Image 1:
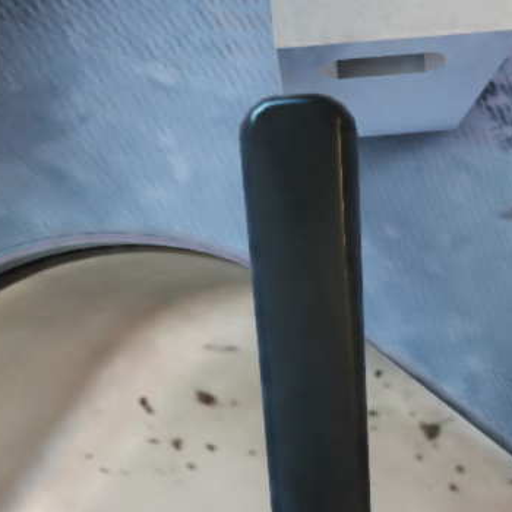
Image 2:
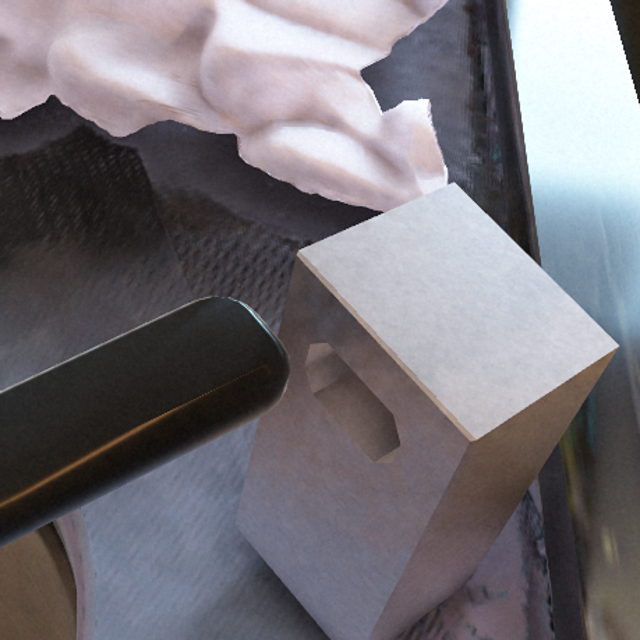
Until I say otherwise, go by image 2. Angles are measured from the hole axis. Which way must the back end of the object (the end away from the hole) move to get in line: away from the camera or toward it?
Toward it
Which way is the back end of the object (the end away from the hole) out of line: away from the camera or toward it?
Away from the camera
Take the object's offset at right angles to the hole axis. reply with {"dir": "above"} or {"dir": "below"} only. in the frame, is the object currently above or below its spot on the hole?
{"dir": "above"}
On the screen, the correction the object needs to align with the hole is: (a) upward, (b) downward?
(b) downward
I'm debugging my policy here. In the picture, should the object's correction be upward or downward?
Downward
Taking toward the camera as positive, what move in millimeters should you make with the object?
4 mm
